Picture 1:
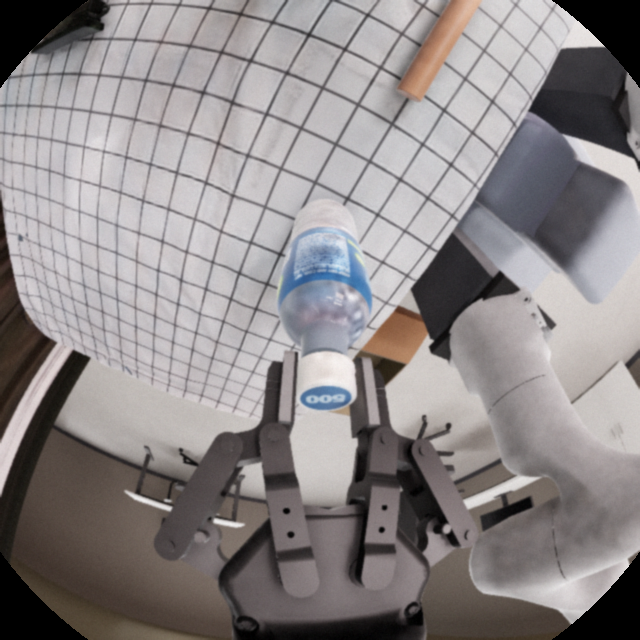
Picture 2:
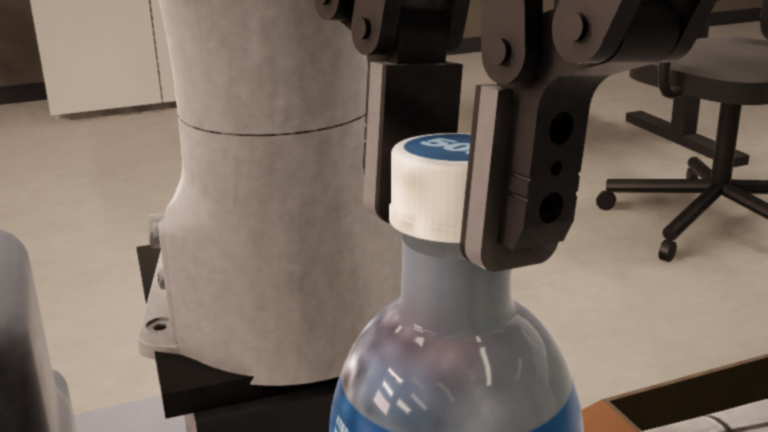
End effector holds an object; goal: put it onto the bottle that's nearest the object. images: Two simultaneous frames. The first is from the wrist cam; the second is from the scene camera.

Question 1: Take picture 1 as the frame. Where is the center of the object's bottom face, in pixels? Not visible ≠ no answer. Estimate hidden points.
[324, 369]

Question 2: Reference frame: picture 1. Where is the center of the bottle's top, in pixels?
[324, 363]

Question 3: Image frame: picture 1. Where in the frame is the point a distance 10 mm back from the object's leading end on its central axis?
[325, 386]

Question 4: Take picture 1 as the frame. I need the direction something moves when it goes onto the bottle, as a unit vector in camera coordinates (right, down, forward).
[0.01, -0.66, 0.75]

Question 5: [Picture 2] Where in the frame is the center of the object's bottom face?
[457, 219]

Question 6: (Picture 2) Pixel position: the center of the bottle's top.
[456, 235]

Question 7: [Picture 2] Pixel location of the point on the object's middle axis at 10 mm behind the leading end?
[458, 177]

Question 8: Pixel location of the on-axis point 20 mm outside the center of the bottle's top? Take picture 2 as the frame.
[457, 152]

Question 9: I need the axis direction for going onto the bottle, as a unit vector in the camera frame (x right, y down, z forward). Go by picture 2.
[0.02, 0.92, 0.39]

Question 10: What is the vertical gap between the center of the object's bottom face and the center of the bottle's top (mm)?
3.7 mm

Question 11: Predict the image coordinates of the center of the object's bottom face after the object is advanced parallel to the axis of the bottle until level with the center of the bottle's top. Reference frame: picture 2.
[457, 234]

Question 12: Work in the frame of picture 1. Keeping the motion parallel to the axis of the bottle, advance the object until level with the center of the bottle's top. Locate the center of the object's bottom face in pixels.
[324, 364]

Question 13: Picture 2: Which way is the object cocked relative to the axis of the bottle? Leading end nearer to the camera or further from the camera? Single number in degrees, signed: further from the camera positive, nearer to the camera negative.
-5

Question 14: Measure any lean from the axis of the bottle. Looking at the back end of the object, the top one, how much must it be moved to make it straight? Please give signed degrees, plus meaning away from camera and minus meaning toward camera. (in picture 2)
-5°

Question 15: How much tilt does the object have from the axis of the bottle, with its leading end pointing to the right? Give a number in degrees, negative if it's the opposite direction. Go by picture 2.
-1
